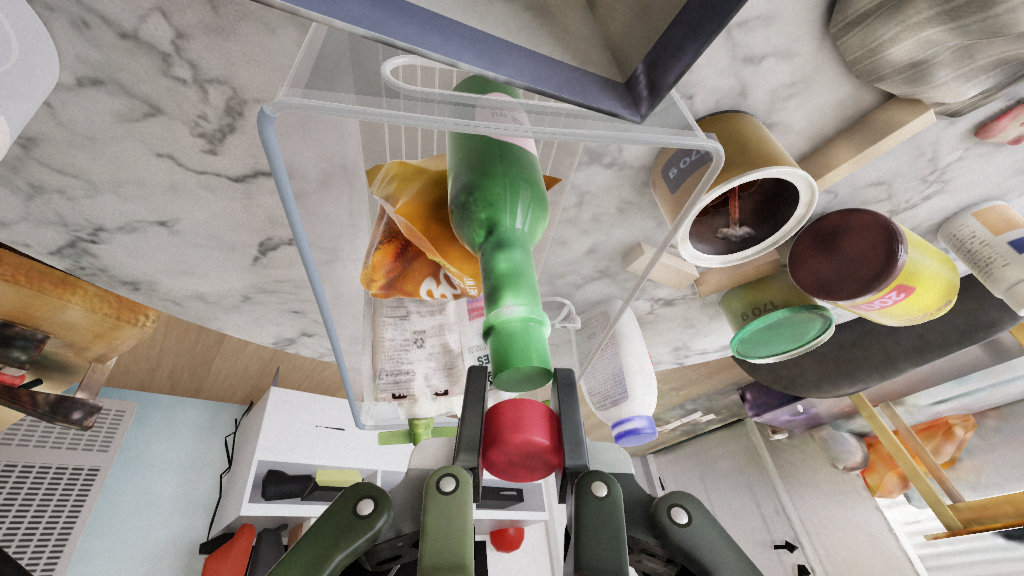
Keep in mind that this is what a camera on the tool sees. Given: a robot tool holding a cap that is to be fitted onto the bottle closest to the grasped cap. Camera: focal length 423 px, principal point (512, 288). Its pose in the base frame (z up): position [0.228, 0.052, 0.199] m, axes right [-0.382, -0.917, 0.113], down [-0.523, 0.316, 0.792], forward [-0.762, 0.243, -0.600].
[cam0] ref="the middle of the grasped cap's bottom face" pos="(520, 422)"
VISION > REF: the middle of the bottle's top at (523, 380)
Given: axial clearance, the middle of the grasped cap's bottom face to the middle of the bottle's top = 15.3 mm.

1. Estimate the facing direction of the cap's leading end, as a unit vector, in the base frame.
[-0.33, -0.02, -0.94]
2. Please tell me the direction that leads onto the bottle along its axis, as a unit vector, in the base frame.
[0.00, 0.00, -1.00]
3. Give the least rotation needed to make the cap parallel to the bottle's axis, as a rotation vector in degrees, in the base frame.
[1, -19, 0]
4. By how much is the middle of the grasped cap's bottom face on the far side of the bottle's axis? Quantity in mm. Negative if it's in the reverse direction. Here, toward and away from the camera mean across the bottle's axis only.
-2
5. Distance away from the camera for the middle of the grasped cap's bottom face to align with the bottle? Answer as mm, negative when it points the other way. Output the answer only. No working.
2
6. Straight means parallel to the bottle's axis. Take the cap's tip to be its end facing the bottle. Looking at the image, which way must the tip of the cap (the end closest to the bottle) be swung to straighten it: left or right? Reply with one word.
left
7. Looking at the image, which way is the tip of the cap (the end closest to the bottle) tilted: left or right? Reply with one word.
right
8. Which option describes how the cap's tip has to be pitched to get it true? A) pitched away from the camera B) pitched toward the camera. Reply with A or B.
B
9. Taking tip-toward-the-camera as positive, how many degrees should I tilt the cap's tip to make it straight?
18 degrees
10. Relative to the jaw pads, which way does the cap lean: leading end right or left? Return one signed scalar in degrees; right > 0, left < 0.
1
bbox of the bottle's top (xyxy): [492, 365, 553, 393]
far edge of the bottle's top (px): (524, 392)
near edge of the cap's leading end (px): (518, 397)
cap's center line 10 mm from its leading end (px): (519, 450)
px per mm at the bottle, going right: 2.9
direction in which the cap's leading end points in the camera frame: [0.03, -0.58, 0.81]
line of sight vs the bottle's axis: 65°
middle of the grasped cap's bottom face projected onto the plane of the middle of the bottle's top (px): (514, 378)
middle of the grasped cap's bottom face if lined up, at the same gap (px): (529, 423)
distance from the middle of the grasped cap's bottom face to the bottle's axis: 4 mm
